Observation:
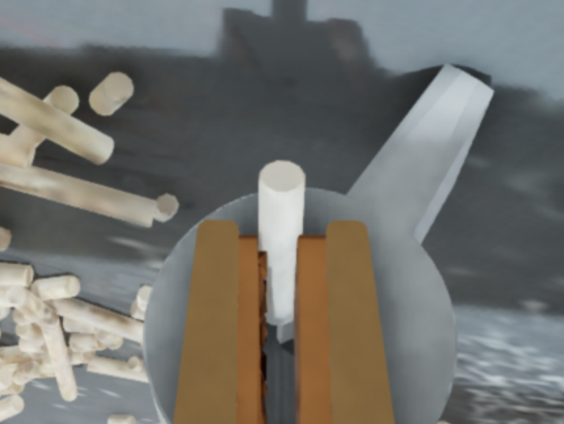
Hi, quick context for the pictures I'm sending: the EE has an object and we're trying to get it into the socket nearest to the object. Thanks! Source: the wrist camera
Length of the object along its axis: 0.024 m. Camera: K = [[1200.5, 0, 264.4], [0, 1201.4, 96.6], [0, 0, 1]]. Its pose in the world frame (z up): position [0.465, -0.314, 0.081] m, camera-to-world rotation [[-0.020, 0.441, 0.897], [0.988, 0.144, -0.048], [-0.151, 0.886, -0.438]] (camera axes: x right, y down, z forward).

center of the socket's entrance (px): [300, 332]
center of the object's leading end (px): [278, 309]
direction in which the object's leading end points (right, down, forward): [-0.01, 0.70, 0.72]
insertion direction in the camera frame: [-0.02, 0.44, 0.90]
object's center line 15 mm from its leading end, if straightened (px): [282, 268]
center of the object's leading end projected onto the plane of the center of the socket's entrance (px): [275, 335]

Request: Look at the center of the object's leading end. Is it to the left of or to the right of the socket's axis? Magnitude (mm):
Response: left, 3.1 mm

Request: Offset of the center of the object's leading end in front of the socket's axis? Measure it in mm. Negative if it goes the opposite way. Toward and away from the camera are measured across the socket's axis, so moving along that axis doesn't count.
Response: 0.8

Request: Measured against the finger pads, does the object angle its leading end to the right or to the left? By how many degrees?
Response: 0°

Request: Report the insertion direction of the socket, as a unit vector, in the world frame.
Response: [1.00, 0.00, 0.00]

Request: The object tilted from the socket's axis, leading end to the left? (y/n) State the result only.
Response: no

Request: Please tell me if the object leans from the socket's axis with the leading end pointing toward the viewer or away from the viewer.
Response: toward

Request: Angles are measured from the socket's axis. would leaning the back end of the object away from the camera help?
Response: no

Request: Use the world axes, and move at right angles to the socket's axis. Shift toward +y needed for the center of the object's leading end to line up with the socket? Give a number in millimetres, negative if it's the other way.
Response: 3.1
